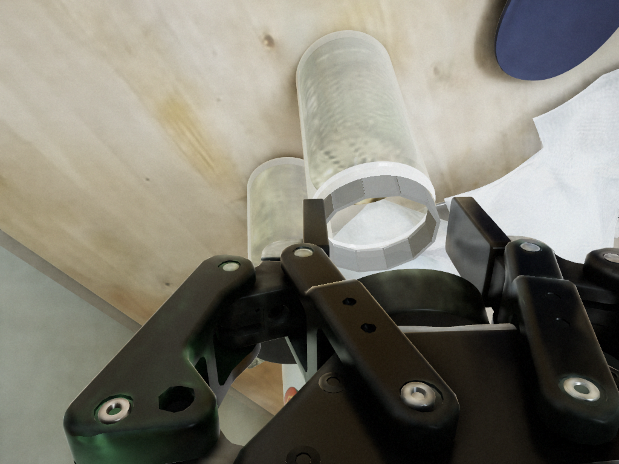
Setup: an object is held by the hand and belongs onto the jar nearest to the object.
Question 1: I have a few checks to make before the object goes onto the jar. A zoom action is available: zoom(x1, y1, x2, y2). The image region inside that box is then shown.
zoom(270, 100, 550, 380)
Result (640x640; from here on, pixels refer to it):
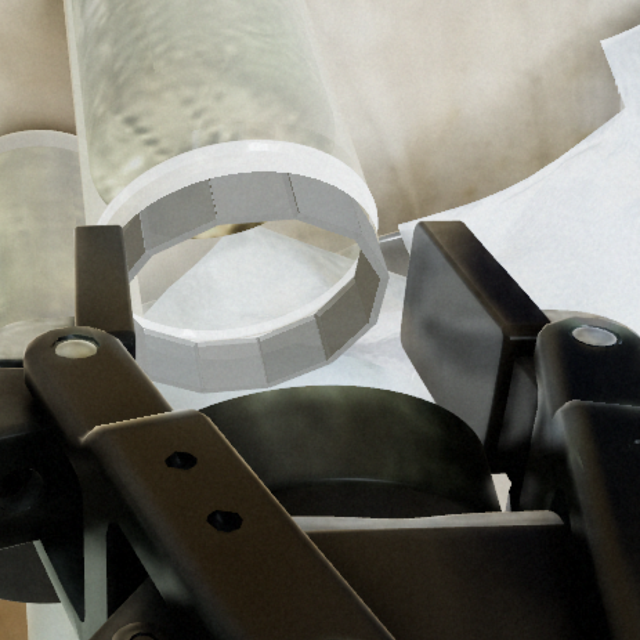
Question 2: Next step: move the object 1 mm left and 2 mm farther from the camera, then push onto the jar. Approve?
No. Tilt the object's back end 4° right, pivoting on its leading end. Then make that move, and slide it straight on.
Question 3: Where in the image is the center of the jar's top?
(245, 312)
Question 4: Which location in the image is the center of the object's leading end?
(294, 491)
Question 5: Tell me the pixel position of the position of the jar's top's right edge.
(387, 279)
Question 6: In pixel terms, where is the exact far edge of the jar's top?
(263, 389)
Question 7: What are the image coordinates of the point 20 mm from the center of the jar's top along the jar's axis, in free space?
(270, 420)
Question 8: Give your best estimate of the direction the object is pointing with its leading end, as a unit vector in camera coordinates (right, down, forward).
[-0.03, -0.77, 0.64]
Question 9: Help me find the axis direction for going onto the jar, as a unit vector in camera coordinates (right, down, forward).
[-0.09, -0.77, 0.64]
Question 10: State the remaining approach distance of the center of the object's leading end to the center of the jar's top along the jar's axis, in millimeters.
33 mm
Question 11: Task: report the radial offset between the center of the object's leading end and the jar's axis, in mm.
2
